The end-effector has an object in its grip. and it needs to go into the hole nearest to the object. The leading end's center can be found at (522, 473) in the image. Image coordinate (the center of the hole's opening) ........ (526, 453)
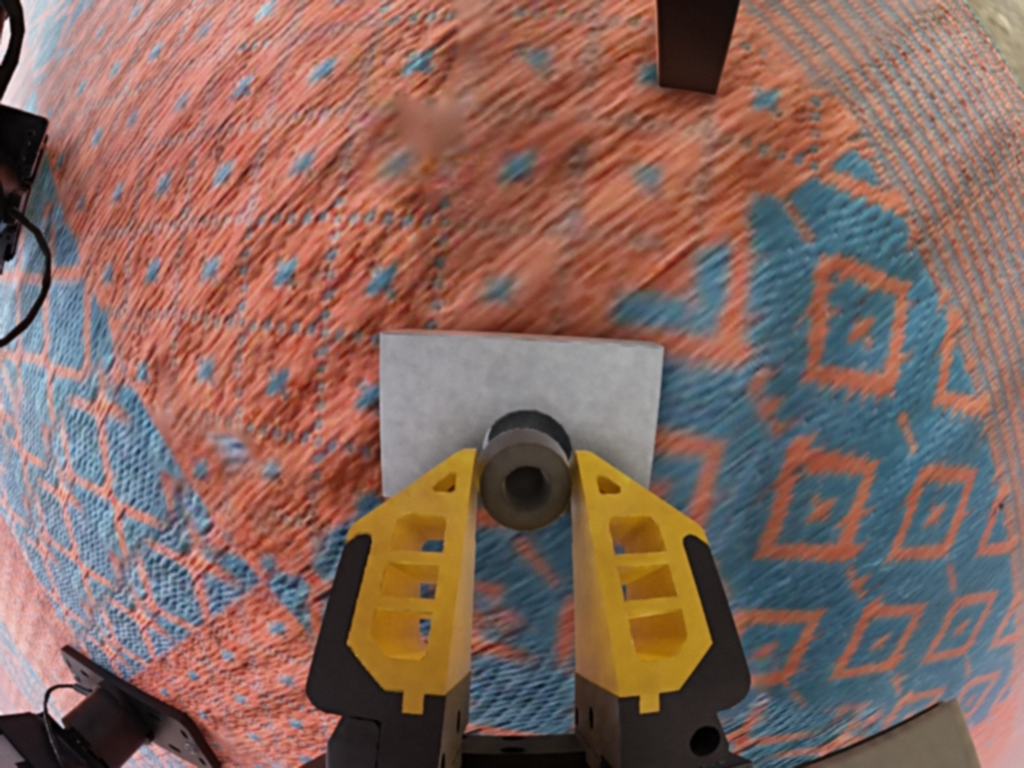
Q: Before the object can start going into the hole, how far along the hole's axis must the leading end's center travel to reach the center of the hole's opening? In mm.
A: 10.7 mm
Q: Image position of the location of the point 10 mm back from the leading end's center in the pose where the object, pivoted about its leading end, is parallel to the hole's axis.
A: (517, 486)
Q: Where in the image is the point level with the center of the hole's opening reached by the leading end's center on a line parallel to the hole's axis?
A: (526, 460)
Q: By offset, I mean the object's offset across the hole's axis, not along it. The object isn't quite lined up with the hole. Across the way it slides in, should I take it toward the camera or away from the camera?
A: toward
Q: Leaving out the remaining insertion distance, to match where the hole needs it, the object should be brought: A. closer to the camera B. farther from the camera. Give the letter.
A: A
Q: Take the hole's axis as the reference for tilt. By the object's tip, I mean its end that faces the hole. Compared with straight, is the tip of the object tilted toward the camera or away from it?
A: The tip is tilted 6.2° away from the camera.
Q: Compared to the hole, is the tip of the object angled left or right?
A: Left.
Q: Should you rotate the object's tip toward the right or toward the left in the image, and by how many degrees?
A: Toward the right, 9.8°
